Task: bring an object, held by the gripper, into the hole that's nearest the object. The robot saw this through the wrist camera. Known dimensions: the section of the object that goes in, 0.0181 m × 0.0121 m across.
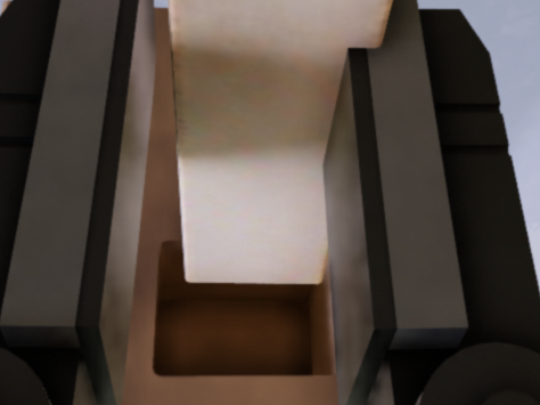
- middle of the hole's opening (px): (246, 305)
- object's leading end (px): (254, 240)
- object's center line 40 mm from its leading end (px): (270, 85)
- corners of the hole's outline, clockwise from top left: (159, 240), (331, 242), (339, 375), (152, 376)
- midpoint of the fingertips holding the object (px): (240, 58)
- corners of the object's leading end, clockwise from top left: (189, 197), (320, 200), (322, 286), (184, 284)
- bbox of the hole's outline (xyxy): [152, 240, 339, 376]
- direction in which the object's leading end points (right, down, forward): [-0.08, 0.62, 0.78]
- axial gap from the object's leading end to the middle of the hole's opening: 2.0 mm
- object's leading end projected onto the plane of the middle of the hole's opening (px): (253, 247)
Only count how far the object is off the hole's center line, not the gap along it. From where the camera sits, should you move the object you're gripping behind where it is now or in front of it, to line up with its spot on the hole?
In front
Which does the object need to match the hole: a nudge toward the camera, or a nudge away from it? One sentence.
It needs a nudge toward the camera.
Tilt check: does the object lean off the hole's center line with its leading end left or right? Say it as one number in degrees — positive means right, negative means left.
3
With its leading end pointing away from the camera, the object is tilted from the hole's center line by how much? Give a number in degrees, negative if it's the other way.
2
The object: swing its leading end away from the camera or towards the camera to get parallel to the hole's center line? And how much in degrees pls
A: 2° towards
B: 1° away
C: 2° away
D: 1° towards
A
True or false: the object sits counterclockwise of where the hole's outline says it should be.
False.
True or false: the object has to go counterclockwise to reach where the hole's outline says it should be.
True.
